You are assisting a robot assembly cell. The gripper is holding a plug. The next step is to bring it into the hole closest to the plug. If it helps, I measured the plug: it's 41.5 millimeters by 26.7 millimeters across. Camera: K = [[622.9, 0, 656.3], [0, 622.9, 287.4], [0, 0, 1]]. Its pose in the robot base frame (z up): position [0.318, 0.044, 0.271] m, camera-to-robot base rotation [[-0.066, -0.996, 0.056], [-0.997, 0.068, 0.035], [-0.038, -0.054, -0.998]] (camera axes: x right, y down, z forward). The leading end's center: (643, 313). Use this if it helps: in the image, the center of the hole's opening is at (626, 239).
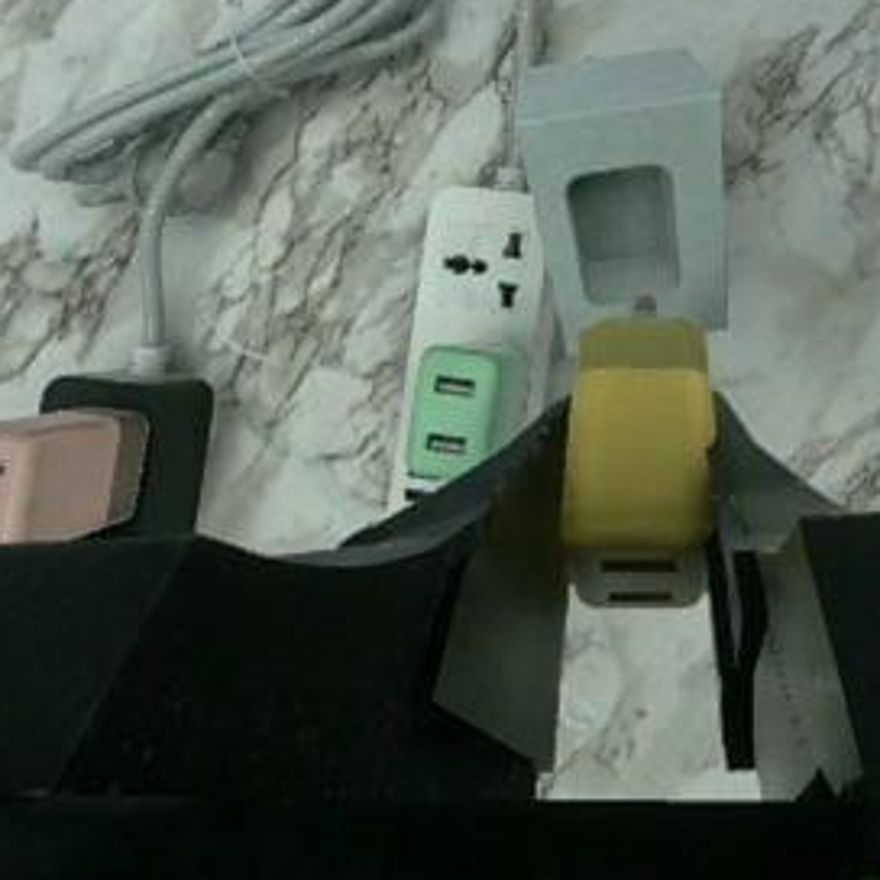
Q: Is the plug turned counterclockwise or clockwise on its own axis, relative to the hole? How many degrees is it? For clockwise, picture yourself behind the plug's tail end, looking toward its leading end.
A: Clockwise, 6°
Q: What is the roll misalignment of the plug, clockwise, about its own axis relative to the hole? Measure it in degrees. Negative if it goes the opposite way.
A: 6
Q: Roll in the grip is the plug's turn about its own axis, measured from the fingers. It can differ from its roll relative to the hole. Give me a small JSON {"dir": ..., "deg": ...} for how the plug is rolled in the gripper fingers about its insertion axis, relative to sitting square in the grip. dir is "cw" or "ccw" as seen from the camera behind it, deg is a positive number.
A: {"dir": "cw", "deg": 6}
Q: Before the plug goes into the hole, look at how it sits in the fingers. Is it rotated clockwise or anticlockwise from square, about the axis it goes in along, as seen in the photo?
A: It's rotated clockwise from square.
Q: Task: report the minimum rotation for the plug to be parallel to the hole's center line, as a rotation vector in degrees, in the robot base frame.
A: [6, 13, 7]
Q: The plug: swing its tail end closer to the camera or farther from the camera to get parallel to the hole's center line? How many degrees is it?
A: Closer, 12°
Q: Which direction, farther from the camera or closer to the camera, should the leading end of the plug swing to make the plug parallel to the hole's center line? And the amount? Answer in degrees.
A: Farther, 12°
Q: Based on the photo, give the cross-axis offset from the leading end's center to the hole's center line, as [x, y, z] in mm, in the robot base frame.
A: [-0.1, 0.0, 0.0]
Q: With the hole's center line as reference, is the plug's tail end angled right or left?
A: Left
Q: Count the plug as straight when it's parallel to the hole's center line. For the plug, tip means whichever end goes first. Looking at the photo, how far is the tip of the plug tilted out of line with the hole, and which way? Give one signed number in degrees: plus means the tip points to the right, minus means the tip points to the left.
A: 10°
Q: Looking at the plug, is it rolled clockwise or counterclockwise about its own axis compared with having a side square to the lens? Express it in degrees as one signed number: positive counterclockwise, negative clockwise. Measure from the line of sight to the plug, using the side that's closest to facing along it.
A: 0
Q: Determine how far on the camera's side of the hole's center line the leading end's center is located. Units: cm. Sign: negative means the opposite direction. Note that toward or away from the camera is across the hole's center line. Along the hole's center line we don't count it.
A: 0.01
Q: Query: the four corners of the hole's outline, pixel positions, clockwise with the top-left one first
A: (560, 176), (671, 160), (682, 293), (586, 309)
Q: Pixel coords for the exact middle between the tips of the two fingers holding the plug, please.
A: (641, 390)
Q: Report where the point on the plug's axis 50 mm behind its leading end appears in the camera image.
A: (641, 515)
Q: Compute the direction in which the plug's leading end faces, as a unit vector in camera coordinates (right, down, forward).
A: [-0.01, -0.75, 0.66]
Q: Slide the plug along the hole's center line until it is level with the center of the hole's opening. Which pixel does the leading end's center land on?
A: (626, 239)
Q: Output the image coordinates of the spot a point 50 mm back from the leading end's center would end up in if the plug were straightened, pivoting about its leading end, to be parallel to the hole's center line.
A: (681, 480)
